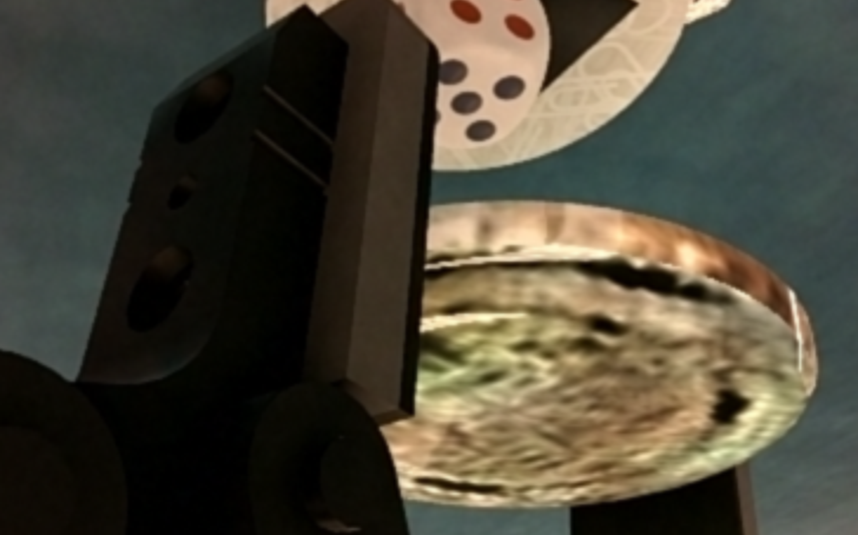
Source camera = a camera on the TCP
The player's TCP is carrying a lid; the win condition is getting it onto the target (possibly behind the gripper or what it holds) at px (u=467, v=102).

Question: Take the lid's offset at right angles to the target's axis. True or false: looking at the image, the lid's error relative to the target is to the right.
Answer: False
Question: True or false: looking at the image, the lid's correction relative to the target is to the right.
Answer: True
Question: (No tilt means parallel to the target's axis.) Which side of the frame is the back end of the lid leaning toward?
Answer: Left
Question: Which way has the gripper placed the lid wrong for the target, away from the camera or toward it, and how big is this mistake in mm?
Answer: Away from the camera, 3.7 mm.
